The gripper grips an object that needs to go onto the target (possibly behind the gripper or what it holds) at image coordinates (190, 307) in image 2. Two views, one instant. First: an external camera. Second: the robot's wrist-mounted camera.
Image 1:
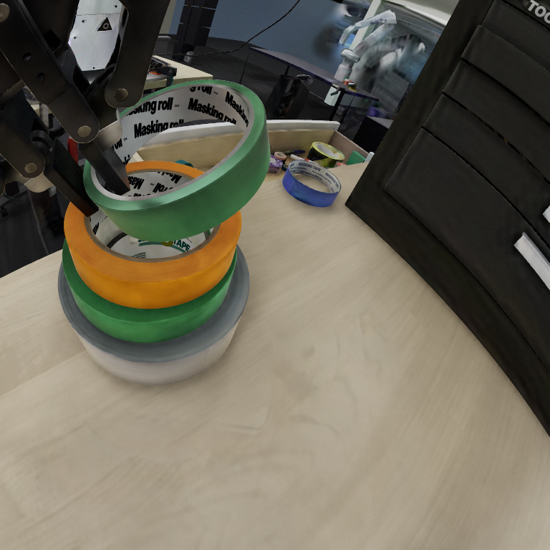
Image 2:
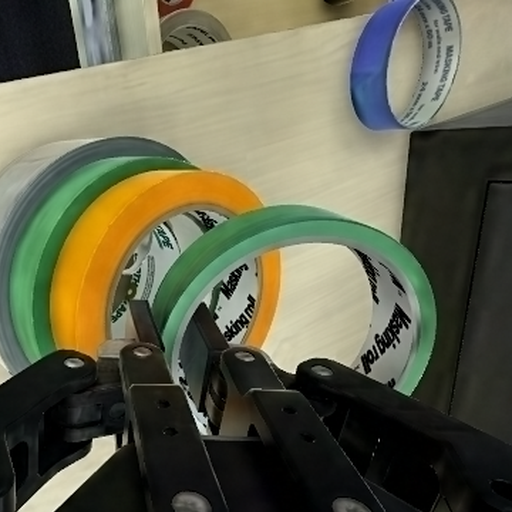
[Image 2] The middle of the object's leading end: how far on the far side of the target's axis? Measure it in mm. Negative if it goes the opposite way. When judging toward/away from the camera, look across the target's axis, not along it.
14
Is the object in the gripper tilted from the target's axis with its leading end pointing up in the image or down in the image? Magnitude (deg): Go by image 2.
up, 14.7°
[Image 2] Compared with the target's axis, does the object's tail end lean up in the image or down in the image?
down
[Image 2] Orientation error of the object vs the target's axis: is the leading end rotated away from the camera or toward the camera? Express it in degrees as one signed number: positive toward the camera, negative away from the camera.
-24.0
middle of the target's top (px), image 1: [153, 207]
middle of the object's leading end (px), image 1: [182, 165]
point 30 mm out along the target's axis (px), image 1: [155, 162]
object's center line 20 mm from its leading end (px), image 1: [169, 137]
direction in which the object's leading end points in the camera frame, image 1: [0.07, 0.37, 0.93]
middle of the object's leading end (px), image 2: [268, 328]
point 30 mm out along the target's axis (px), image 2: [244, 328]
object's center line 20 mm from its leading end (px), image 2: [288, 351]
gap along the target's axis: 28 mm
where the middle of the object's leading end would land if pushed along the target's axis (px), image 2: [216, 309]
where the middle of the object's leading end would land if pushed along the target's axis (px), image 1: [177, 206]
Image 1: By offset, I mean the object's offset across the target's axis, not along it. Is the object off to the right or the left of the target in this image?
The right
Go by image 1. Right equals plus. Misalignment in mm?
14 mm
